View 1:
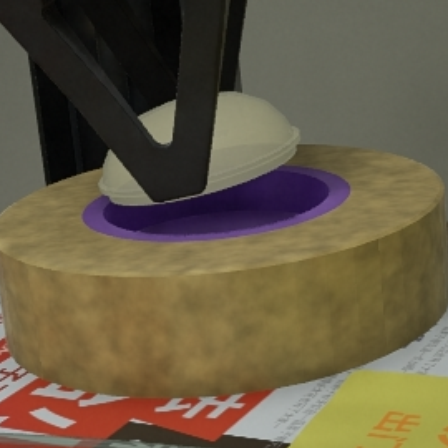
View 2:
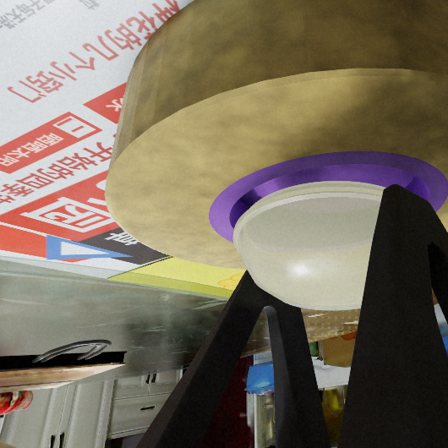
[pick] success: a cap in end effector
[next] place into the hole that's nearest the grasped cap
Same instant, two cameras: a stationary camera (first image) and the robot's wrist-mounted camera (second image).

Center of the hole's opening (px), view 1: [215, 200]
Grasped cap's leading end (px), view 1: [202, 172]
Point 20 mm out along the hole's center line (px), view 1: [208, 130]
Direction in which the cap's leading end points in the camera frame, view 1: [0.25, 0.94, 0.24]
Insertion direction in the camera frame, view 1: [0.10, 0.96, 0.27]
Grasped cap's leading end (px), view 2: [333, 231]
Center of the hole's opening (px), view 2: [331, 215]
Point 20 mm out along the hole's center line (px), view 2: [339, 278]
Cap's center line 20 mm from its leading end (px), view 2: [335, 299]
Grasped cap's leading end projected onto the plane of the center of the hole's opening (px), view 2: [330, 209]
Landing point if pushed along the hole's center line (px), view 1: [205, 197]
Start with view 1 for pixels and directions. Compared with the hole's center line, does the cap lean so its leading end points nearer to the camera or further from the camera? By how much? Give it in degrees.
Nearer, 2°
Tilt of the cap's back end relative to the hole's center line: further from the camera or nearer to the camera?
Further
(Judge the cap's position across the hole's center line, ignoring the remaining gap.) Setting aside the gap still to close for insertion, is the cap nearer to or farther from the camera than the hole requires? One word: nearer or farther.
farther
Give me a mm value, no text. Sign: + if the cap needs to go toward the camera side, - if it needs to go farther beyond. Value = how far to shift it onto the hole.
3.9
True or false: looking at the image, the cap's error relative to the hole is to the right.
False
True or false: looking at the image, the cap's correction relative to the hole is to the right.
True
